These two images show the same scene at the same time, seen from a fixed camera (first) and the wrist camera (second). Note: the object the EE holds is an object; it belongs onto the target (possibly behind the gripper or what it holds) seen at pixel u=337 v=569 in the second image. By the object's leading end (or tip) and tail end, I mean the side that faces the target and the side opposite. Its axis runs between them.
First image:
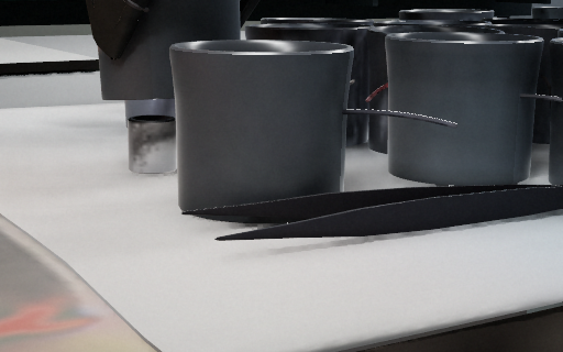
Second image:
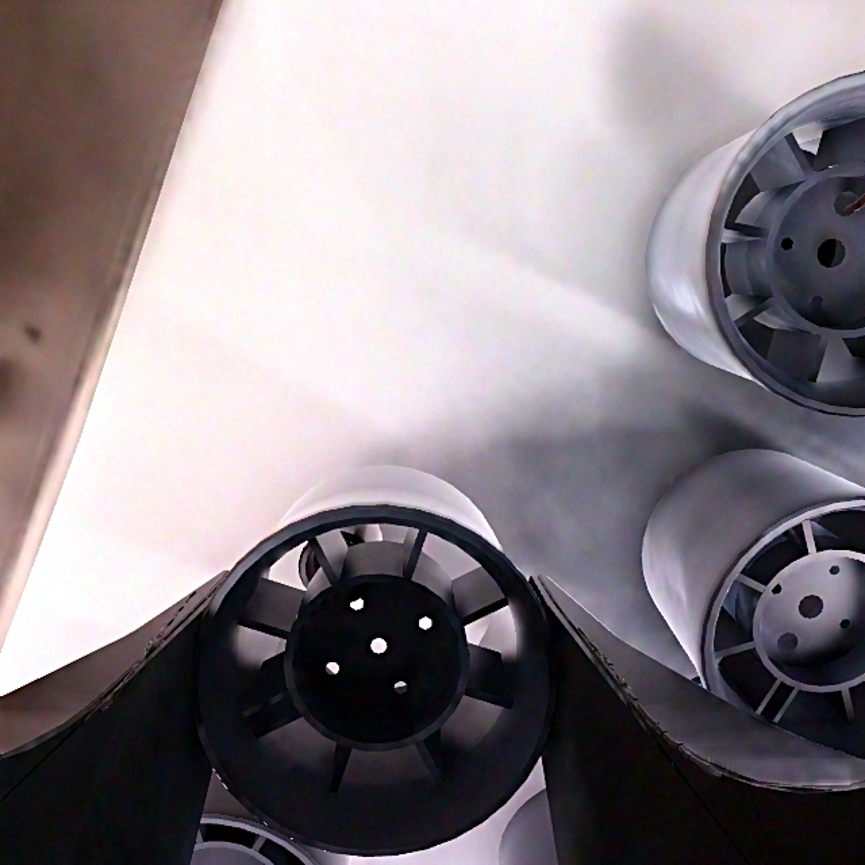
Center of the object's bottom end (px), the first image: [172, 96]
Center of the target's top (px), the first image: [152, 117]
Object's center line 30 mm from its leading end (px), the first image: [168, 15]
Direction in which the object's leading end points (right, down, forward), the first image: [0.05, 0.99, 0.11]
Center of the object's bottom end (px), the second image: [384, 583]
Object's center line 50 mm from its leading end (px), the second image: [375, 687]
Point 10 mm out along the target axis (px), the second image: [331, 587]
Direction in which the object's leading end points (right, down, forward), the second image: [-0.03, -0.12, 0.99]
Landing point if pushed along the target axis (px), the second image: [386, 571]
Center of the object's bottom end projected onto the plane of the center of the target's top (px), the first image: [172, 114]

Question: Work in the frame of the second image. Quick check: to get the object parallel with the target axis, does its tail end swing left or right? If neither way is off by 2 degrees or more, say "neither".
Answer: neither

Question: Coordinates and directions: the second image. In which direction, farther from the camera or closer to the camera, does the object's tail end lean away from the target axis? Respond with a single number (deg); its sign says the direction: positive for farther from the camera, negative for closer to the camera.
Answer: -6

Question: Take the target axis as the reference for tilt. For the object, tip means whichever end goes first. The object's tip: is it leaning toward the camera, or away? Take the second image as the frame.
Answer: away

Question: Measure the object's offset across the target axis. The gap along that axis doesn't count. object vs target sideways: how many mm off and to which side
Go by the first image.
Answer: 8 mm, right

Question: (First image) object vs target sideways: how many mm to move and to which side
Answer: 8 mm, left

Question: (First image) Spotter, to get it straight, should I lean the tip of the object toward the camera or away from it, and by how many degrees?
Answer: Away from the camera, 5°
